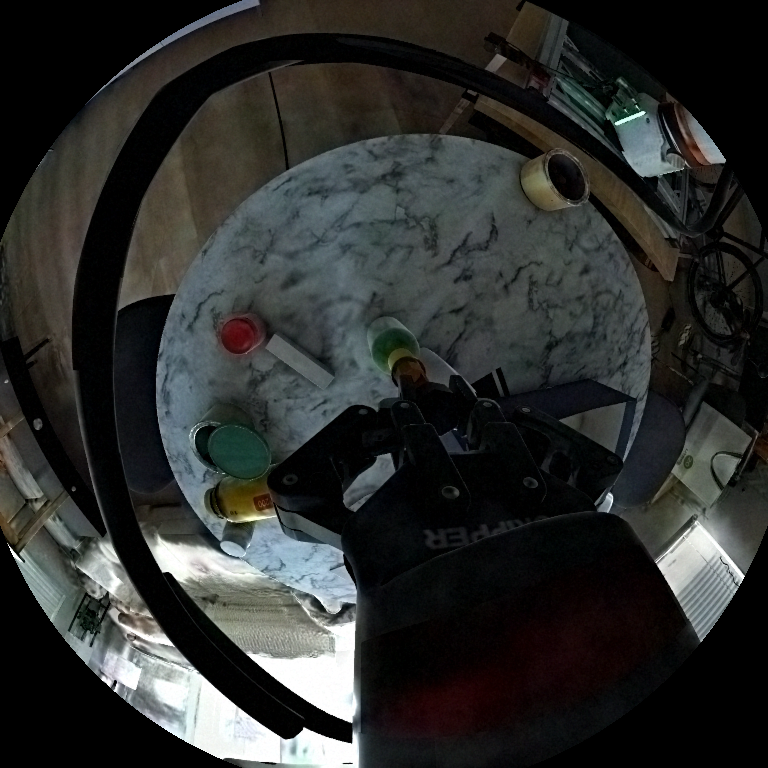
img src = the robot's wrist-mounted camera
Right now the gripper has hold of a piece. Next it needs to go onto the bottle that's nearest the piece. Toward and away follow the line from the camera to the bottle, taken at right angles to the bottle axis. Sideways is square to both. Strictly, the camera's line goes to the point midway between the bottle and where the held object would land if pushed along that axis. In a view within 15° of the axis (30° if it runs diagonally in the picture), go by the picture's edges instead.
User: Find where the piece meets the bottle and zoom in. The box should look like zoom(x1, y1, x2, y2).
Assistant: zoom(360, 340, 460, 440)
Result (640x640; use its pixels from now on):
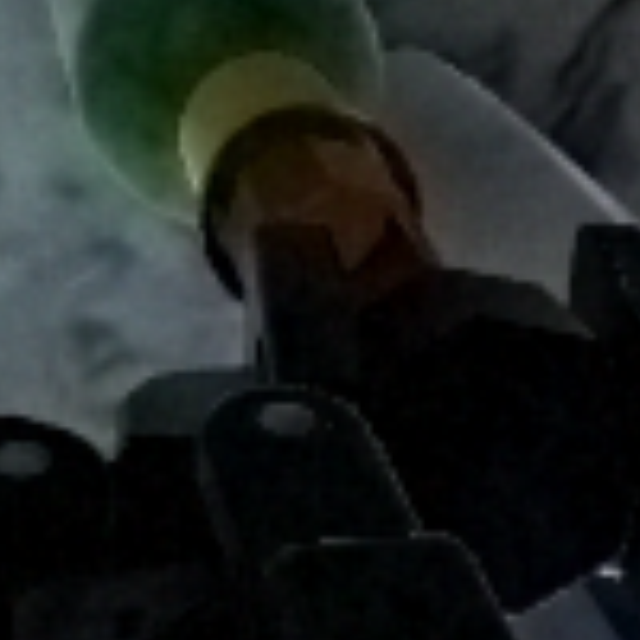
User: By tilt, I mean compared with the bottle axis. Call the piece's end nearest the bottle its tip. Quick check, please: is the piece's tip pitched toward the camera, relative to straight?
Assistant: No
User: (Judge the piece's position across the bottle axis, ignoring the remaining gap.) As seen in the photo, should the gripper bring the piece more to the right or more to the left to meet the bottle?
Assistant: It should bring it more to the left.
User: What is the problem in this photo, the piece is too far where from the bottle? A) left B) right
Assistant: B
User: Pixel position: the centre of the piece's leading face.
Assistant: (450, 399)
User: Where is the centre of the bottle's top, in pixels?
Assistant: (343, 275)
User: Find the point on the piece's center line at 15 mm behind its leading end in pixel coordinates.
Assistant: (485, 453)
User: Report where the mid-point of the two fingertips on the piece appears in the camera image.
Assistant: (437, 313)
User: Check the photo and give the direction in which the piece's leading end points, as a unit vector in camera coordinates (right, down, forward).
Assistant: [-0.04, -0.24, 0.97]
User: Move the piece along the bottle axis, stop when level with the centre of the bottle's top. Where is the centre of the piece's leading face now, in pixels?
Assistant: (366, 262)
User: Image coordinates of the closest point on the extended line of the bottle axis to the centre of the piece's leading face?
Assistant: (423, 414)
